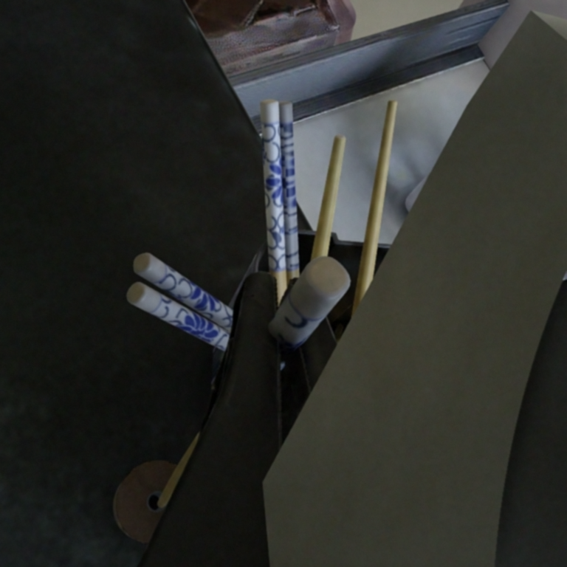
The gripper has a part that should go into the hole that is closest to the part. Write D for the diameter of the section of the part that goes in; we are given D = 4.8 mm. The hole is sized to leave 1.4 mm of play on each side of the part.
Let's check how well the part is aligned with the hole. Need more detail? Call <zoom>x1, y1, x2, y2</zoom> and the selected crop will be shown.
<zoom>120, 467, 220, 567</zoom>
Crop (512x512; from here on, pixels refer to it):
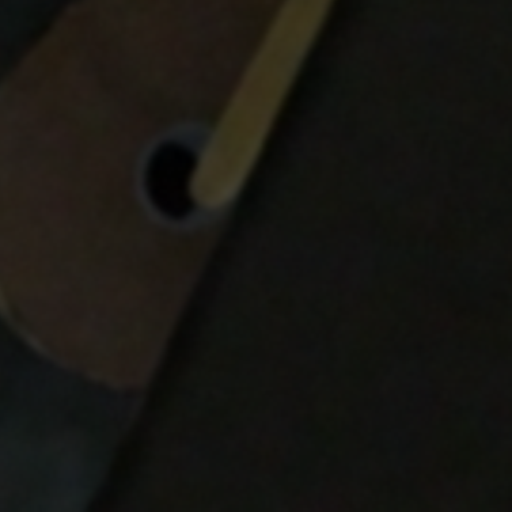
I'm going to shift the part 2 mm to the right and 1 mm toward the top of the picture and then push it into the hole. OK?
No. That move goes the wrong way. Swing the part's back end 6 deg toward the bottom of the picture, pivoting on its leading end. Shift the part 2 mm to the left and 1 mm toward the top of the picture. Then slide it straight in.
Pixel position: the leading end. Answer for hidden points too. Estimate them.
[210, 187]
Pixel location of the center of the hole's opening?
[188, 176]
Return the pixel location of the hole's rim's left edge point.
[144, 175]
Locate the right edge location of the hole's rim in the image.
[231, 176]
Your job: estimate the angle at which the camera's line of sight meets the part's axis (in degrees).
9
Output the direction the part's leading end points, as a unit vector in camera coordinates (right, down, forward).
[-0.25, 0.42, 0.87]
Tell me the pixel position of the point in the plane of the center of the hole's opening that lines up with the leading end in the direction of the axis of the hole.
[206, 188]
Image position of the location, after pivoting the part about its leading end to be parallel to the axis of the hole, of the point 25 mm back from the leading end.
[237, 180]
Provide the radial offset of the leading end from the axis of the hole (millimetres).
2
